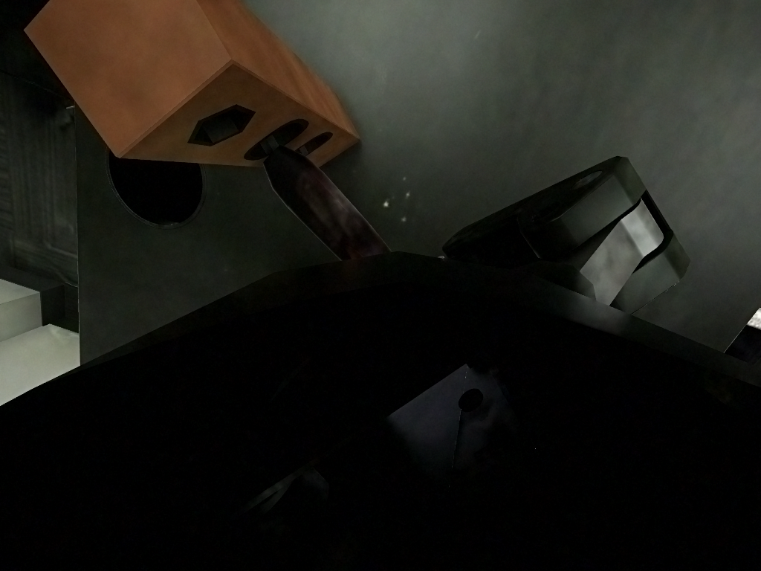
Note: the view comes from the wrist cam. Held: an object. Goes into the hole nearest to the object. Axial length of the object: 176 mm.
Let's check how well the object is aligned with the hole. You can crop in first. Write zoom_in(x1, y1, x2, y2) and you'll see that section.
zoom_in(170, 70, 410, 310)
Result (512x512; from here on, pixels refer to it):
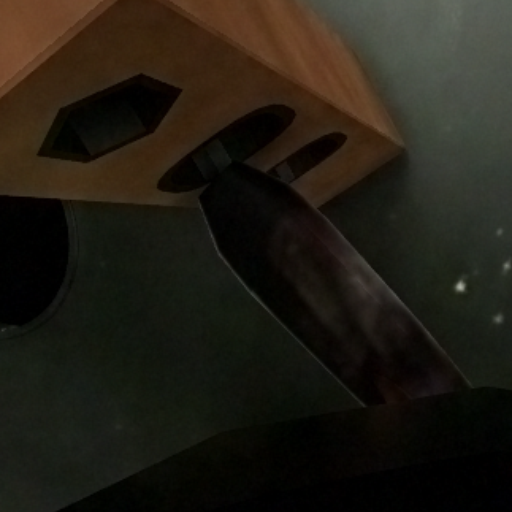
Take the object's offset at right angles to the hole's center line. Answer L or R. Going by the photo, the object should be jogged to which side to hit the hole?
R
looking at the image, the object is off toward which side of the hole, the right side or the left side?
the left side
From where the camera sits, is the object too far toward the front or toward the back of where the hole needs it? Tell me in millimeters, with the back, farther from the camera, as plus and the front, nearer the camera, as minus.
+4.6 mm
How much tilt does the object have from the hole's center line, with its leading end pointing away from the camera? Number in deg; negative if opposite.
-8
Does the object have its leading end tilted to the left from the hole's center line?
Yes
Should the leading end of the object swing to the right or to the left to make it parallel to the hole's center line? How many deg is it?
Right, 11°
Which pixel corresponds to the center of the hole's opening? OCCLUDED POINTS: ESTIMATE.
[227, 151]
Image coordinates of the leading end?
[217, 178]
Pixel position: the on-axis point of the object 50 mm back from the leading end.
[386, 368]
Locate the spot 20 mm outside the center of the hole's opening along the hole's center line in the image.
[285, 247]
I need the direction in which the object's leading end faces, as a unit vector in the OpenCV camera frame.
[-0.62, -0.69, -0.37]
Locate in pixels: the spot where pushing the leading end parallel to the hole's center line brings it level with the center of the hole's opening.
[211, 168]
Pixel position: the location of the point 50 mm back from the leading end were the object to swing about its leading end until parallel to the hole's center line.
[352, 399]
